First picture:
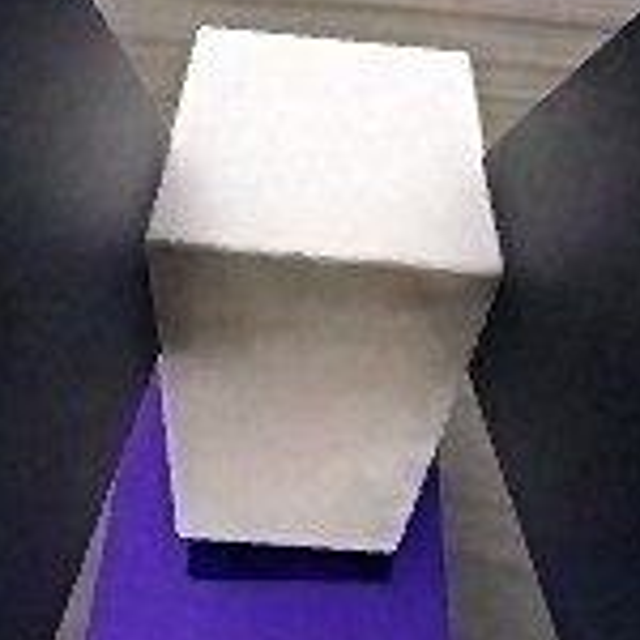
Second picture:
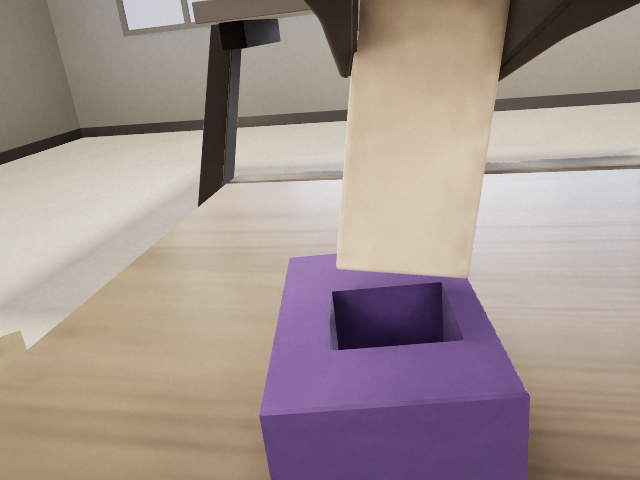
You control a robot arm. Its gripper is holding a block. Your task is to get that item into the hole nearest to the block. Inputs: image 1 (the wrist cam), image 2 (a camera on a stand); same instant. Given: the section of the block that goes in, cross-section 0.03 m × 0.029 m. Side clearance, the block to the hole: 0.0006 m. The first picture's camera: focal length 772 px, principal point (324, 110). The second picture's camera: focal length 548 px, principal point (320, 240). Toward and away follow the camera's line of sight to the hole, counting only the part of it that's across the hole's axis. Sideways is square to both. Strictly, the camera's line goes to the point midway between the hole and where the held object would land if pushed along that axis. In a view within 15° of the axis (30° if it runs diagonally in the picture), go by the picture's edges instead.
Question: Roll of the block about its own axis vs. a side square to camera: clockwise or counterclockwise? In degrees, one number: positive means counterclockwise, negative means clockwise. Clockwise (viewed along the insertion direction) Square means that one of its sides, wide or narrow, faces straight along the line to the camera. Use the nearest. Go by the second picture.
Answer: 7

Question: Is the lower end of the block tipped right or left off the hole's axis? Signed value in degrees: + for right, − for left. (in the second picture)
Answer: -11

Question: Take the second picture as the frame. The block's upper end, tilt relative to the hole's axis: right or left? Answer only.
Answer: Right

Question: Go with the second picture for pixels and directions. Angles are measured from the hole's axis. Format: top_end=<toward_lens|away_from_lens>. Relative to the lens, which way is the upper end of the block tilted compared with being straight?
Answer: top_end=away_from_lens

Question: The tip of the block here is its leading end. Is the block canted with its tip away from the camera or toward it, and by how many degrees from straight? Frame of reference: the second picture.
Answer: Tip toward the camera, 8°

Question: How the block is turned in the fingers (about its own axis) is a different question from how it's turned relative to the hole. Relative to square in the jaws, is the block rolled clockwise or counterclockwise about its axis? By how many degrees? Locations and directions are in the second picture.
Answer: Clockwise, 2°

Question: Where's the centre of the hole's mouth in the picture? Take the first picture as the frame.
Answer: (292, 473)

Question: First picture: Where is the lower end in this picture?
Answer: (294, 441)

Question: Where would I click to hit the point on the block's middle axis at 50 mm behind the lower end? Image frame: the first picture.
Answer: (329, 220)

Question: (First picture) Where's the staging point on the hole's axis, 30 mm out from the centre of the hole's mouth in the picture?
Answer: (263, 402)

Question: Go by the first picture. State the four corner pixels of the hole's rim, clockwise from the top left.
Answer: (209, 383), (386, 380), (392, 582), (184, 580)

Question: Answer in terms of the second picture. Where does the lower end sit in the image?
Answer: (396, 258)

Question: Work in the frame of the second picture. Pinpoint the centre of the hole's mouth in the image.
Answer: (390, 313)

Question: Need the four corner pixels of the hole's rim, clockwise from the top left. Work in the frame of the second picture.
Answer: (330, 291), (441, 282), (465, 340), (329, 350)

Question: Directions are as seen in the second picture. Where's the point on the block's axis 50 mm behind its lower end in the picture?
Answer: (424, 42)

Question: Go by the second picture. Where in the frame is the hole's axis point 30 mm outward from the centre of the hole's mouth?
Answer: (382, 201)

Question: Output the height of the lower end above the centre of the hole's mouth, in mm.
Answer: 15.1 mm

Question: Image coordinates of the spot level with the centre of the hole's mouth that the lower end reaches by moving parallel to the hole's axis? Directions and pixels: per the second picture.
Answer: (399, 312)

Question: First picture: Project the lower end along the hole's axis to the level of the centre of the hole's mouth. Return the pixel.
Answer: (306, 473)

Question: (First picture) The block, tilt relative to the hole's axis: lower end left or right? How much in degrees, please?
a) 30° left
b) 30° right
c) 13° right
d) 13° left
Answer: d
